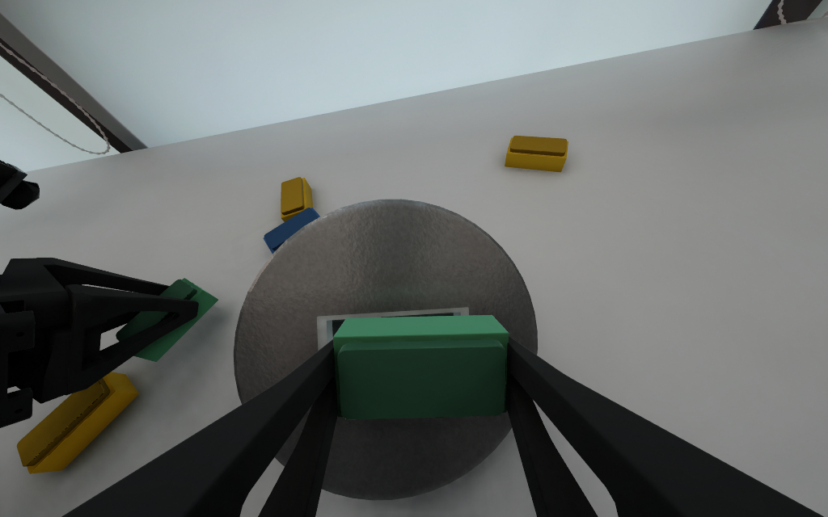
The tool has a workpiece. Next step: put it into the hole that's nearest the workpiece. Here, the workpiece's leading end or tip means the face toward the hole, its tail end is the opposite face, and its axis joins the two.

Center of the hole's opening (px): (396, 351)
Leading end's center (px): (420, 350)
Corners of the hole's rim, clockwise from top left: (326, 320), (460, 312), (462, 379), (329, 392)
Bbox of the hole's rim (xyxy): [326, 312, 462, 392]
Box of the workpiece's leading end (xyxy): [345, 314, 492, 386]
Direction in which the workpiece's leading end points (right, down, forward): [-0.02, -0.12, 0.99]
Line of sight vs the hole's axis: 21°
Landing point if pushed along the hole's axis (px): (414, 337)

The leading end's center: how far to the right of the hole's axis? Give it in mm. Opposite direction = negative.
10

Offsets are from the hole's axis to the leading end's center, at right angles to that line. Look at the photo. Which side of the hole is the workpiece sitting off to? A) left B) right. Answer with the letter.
B

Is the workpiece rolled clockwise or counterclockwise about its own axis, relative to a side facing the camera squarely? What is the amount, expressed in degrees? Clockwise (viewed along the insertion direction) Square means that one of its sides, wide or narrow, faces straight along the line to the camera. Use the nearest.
3° clockwise

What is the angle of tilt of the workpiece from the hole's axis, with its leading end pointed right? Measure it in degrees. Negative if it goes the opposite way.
8

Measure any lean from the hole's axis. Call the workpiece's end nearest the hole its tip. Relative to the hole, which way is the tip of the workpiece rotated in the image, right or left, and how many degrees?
Right, 8 degrees

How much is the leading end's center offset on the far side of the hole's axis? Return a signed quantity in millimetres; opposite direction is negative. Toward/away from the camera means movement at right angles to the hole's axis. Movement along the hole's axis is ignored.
-4

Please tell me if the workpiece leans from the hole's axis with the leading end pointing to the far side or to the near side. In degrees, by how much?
4° to the near side
